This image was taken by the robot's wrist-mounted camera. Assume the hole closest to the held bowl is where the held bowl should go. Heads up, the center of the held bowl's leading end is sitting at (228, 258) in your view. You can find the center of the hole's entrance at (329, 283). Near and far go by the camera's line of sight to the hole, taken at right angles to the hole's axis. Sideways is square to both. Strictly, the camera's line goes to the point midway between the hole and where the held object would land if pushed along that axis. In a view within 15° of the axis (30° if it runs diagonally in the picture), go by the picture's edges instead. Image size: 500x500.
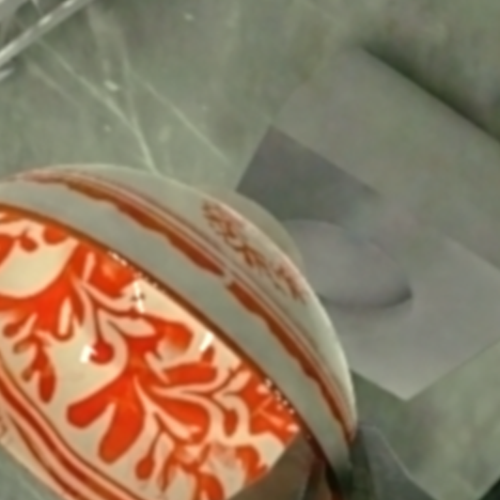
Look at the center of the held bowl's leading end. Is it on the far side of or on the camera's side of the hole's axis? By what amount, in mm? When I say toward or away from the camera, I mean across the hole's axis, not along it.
Camera's side, 15 mm
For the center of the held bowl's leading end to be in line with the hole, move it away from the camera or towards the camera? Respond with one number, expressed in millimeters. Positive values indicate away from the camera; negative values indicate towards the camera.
15
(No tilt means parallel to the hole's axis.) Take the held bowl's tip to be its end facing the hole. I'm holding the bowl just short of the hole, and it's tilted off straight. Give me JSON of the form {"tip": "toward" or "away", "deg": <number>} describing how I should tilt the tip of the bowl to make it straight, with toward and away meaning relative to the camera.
{"tip": "toward", "deg": 9}
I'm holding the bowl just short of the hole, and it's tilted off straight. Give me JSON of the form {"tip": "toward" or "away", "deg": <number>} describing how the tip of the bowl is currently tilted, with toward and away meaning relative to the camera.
{"tip": "away", "deg": 9}
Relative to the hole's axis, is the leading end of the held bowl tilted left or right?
Right
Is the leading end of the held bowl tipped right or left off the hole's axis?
Right
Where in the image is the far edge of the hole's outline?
(304, 321)
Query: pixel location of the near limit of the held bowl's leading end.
(255, 200)
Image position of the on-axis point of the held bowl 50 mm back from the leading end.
(128, 385)
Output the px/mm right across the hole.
3.2
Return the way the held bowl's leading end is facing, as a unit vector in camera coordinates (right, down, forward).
[0.32, -0.57, 0.75]
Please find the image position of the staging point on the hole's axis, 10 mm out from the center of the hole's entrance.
(318, 307)
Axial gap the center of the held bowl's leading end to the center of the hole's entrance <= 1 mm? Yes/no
No
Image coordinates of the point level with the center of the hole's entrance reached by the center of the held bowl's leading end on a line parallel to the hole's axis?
(258, 209)
